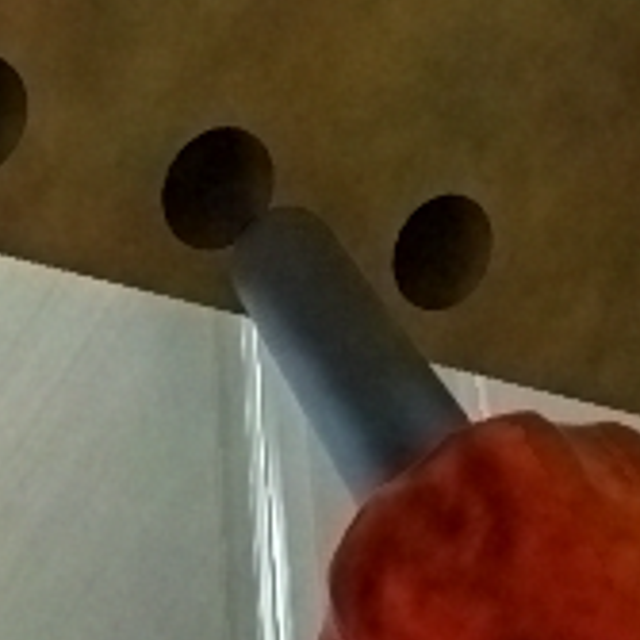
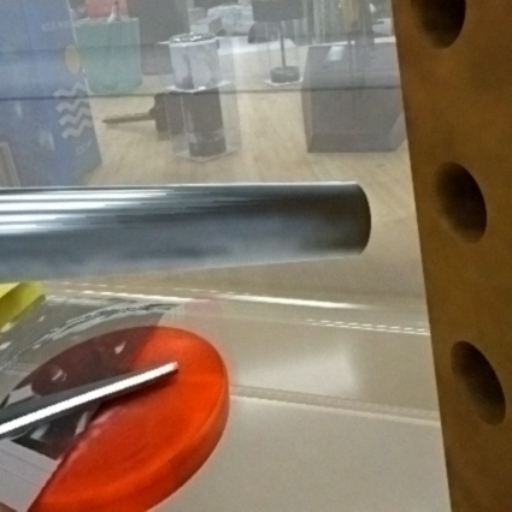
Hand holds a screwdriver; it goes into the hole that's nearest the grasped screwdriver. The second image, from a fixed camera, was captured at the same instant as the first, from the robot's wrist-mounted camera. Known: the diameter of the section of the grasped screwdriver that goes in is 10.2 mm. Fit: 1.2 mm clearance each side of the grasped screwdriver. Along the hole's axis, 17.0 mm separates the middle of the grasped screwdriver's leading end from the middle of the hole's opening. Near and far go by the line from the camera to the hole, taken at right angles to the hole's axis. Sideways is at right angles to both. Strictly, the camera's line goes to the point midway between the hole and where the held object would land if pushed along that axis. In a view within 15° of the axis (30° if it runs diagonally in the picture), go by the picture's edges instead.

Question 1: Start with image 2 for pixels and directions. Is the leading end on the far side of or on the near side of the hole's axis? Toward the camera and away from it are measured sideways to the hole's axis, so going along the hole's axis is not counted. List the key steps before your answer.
Image 2: leading end at (355, 218), hole at (457, 203)
Image 1: leading end at (281, 258), hole at (218, 188)
Let g be the gap along the axis, d the offset away from image 2's camera, and s the offset downward in image 2
s ≈ -1.9 mm
In image 2 it looks 13.4 mm out along the axis: 0.82 g + 0.57 d + 0.01 s = 13.4
In image 1 it looks 0.6 mm across the axis (down is positive): 0.72 d - 0.69 s = 0.6
Solving: g = 17.1 mm, d = -1.0 mm
Final answer: near side
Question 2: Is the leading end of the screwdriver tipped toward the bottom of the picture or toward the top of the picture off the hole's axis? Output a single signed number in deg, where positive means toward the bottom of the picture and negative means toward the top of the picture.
11
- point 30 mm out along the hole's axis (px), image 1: (372, 334)
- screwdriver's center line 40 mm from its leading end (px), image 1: (447, 515)
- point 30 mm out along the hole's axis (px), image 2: (267, 258)
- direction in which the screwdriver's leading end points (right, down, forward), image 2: [0.93, 0.02, 0.36]
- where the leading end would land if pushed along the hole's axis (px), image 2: (456, 189)
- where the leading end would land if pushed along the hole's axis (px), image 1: (202, 182)
